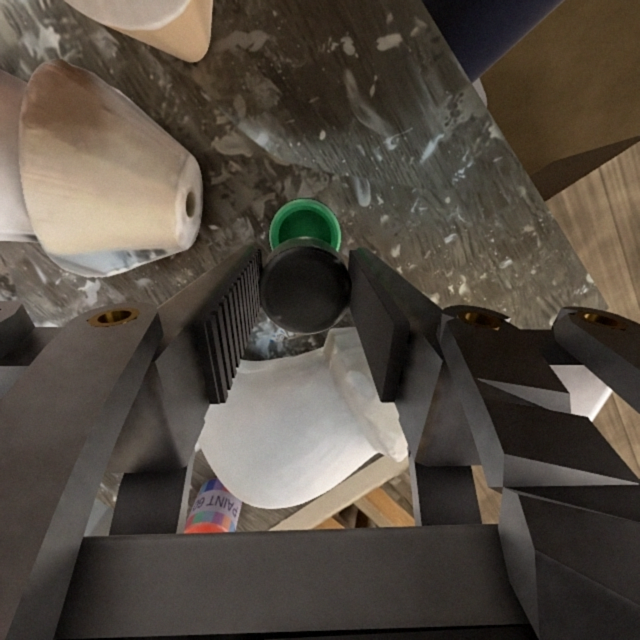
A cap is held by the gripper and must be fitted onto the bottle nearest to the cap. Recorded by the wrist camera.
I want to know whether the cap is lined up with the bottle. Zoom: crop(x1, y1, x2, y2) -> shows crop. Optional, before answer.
crop(180, 140, 440, 400)
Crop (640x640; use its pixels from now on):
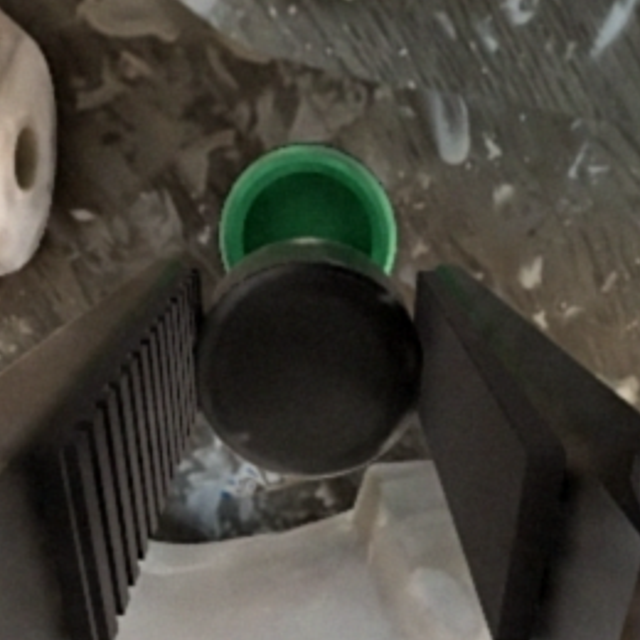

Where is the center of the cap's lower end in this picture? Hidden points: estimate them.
(308, 343)

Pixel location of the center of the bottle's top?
(306, 242)

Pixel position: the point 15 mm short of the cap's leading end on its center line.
(309, 375)

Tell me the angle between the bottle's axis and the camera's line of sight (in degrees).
0.8°

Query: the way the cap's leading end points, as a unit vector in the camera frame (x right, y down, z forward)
[-0.06, -0.46, 0.88]

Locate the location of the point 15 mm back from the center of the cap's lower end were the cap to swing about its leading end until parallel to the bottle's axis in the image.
(307, 358)

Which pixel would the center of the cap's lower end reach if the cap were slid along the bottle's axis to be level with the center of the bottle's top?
(308, 340)

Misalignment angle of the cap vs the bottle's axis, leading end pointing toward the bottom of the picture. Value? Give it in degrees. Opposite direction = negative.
-10.2

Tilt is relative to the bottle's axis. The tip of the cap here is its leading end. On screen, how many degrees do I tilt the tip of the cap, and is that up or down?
10.2°, down

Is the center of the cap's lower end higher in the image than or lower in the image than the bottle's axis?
Lower

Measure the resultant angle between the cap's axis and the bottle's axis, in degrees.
10.3°
